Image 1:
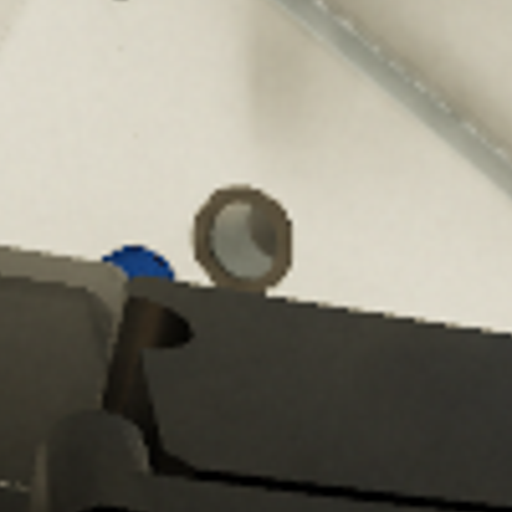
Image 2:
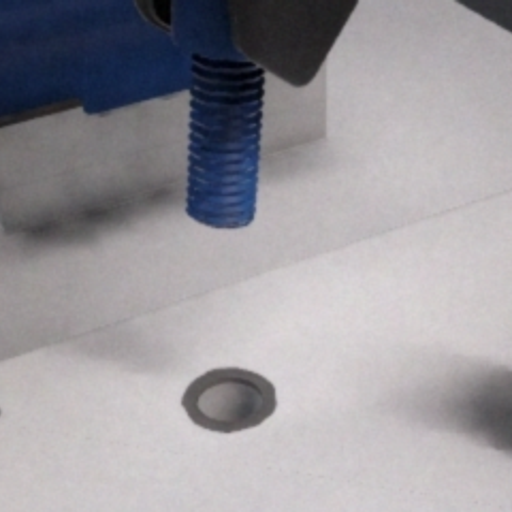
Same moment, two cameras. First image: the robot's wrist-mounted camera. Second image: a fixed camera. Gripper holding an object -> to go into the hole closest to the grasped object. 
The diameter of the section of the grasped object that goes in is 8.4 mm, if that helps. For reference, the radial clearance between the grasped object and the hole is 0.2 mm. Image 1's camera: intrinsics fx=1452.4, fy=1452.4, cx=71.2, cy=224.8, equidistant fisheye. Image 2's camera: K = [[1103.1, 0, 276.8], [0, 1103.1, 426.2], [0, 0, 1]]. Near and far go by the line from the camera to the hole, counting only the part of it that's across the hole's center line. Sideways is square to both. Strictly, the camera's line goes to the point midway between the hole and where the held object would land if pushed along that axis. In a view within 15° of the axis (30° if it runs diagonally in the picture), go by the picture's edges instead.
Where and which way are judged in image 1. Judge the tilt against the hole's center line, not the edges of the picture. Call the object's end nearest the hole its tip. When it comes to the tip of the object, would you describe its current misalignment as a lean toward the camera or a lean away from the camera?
Away

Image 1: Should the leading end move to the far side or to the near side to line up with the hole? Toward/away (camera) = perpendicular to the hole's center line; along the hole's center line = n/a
far side

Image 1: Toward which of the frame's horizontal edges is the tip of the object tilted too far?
Toward the top edge

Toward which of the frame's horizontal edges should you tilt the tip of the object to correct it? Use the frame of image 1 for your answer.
Toward the bottom edge
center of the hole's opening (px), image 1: (242, 241)
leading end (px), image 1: (138, 286)
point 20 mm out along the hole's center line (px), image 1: (149, 280)
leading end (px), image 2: (220, 215)
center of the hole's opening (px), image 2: (229, 398)
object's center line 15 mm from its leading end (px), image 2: (228, 90)
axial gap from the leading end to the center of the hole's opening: 26.4 mm
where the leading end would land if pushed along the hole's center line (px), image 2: (230, 384)
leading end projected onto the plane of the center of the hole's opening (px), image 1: (264, 233)
